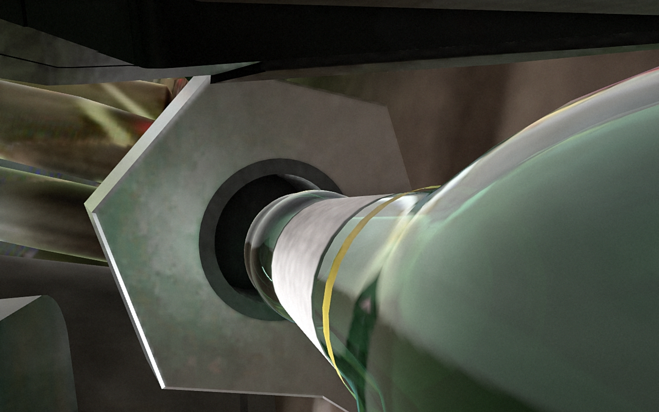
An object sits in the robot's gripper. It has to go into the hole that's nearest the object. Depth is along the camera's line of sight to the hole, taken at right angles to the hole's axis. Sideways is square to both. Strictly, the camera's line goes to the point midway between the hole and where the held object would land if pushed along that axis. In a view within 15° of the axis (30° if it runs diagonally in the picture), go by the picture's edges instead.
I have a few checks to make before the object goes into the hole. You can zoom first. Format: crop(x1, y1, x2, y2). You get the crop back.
crop(80, 2, 490, 412)
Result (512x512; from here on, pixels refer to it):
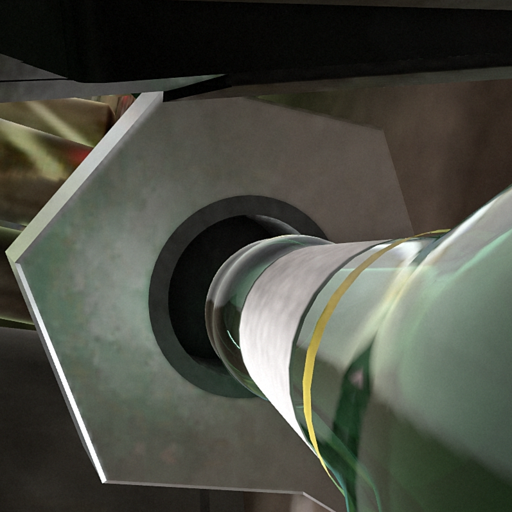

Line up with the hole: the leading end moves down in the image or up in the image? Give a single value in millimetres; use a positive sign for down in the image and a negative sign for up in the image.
-1

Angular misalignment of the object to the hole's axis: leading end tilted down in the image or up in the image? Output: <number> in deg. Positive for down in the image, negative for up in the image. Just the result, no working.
0

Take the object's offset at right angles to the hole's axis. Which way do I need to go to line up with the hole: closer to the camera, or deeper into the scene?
Closer to the camera.

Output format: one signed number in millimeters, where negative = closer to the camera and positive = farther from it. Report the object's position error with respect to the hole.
4
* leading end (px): (270, 308)
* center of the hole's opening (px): (249, 297)
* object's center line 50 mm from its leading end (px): (393, 359)
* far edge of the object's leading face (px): (329, 332)
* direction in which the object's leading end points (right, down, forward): [-0.37, -0.08, 0.92]
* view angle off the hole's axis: 20°

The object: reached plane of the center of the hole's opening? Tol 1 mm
yes
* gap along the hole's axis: 1 mm
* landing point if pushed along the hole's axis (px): (269, 308)
